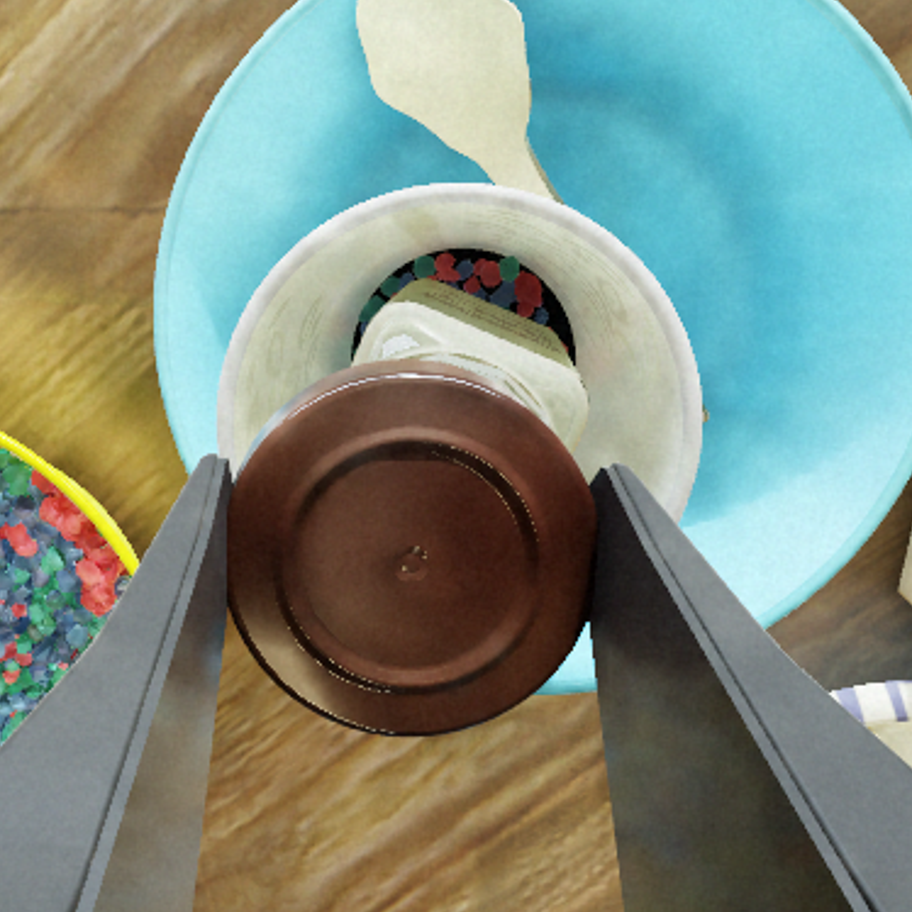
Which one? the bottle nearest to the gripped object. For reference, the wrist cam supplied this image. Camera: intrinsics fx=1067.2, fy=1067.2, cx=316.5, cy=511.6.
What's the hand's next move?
Tilt the gripped object's tail end 8° left, pivoting on its leading end. Shift the gripped object 2.7 mm right and 2.2 mm down in the image. Then slide it straight on.

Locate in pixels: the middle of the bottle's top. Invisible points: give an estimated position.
(437, 485)

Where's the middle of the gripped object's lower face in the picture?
(403, 536)

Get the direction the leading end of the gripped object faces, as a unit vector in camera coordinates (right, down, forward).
[0.01, -0.25, 0.97]

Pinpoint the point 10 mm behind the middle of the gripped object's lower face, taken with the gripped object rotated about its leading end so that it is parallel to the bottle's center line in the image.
(397, 561)

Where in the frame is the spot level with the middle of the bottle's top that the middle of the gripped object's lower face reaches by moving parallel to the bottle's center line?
(419, 471)

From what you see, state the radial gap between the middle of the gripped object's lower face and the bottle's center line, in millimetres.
3.5 mm
